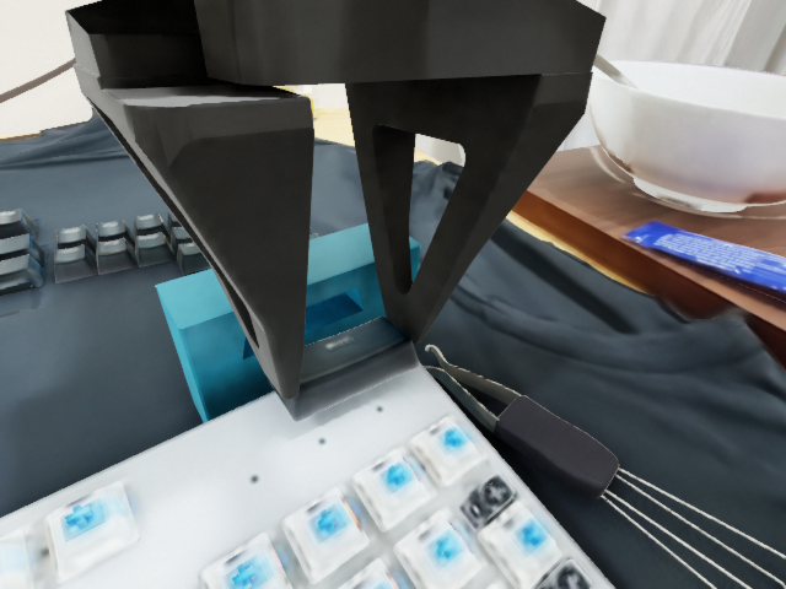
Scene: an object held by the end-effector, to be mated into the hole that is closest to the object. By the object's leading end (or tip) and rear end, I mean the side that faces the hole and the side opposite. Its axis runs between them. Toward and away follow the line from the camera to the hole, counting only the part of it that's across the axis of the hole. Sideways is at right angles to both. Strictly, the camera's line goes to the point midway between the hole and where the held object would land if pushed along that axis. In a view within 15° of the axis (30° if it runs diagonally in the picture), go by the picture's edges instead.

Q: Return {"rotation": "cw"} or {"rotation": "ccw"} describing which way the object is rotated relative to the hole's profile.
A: {"rotation": "cw"}

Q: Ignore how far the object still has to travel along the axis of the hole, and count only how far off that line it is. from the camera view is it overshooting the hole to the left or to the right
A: to the right

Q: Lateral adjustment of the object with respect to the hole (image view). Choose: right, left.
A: Left

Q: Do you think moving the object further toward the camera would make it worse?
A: No

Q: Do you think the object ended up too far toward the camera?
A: No

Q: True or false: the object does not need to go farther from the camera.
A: True
